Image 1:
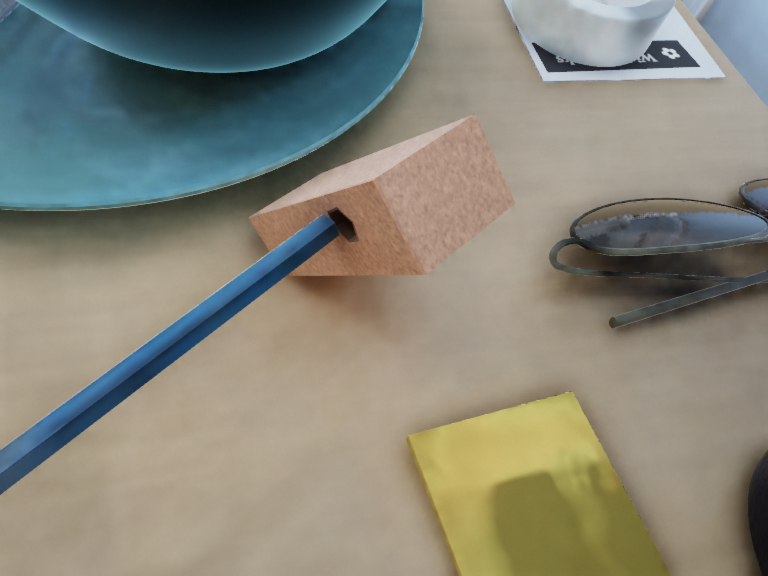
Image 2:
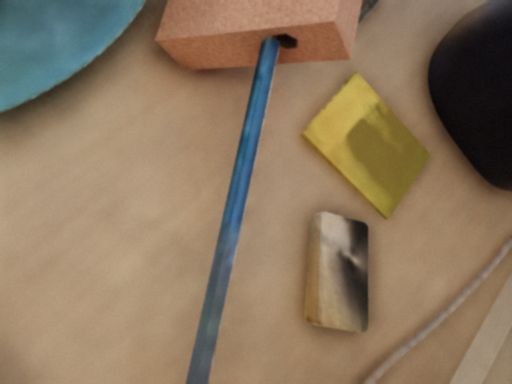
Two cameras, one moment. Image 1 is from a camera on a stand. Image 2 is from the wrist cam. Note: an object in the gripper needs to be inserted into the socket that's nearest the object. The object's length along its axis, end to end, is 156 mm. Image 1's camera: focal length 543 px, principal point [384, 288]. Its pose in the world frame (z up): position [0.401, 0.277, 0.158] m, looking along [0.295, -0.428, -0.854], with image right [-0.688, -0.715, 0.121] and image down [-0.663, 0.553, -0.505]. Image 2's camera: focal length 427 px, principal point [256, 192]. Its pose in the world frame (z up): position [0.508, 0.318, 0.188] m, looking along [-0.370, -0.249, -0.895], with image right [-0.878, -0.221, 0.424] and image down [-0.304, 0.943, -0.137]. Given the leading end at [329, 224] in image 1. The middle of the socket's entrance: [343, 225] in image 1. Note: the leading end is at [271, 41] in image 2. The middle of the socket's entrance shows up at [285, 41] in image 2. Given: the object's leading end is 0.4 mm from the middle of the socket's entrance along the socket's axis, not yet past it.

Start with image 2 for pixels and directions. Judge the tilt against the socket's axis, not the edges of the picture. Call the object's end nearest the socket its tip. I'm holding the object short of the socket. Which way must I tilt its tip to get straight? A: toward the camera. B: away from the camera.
B
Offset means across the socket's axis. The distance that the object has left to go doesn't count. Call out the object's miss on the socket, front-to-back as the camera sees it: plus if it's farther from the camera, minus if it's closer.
+2 mm
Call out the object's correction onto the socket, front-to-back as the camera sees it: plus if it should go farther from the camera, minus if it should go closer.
-2 mm
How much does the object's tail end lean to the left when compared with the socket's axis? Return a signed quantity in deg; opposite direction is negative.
-1
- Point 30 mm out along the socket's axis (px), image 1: [237, 296]
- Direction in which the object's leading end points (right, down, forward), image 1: [0.69, -0.60, 0.41]
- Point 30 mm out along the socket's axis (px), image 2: [269, 111]
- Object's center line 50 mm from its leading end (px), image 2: [245, 164]
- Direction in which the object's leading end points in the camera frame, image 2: [0.20, -0.96, 0.20]
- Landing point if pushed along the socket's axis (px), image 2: [272, 40]
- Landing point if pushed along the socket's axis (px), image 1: [331, 223]
